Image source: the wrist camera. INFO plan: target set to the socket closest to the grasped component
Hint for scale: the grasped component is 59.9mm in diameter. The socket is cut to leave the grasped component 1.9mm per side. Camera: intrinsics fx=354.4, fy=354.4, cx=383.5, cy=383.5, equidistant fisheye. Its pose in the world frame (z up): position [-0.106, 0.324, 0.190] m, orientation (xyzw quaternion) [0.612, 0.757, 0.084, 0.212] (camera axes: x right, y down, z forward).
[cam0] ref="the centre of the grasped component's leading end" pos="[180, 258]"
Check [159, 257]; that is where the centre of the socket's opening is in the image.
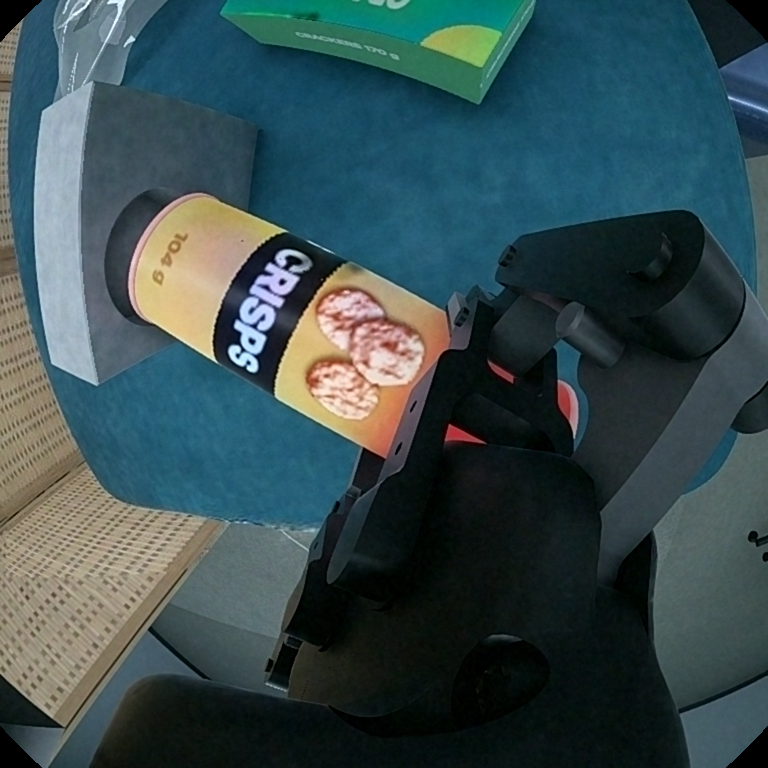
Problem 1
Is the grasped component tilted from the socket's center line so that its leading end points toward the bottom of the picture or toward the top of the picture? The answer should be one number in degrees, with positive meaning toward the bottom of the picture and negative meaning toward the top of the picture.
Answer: -17
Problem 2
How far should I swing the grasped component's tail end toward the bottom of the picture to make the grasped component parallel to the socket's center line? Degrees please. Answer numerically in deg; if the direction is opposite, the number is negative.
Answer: -17
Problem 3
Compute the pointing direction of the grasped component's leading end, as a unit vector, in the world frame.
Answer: [-0.30, -0.95, 0.03]
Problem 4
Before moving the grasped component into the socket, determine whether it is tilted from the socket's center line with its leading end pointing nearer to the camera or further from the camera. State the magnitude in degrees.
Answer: nearer, 5°
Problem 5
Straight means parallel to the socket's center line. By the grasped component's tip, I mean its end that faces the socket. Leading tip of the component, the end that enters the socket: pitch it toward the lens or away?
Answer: Away
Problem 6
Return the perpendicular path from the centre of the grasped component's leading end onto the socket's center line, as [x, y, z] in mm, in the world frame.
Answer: [-0.1, 0.0, 0.3]
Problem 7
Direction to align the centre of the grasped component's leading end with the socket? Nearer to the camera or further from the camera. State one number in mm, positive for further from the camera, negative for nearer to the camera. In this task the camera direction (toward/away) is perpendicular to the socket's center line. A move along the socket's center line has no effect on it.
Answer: -0.3
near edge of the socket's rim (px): [104, 254]
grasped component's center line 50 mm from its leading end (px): [270, 306]
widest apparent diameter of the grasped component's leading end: 140 px
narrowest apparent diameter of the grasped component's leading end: 79 px
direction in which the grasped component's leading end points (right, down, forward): [-0.88, -0.48, -0.03]
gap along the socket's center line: 13.4 mm
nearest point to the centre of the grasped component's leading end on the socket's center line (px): [179, 258]
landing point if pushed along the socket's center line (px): [160, 257]
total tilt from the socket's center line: 17°
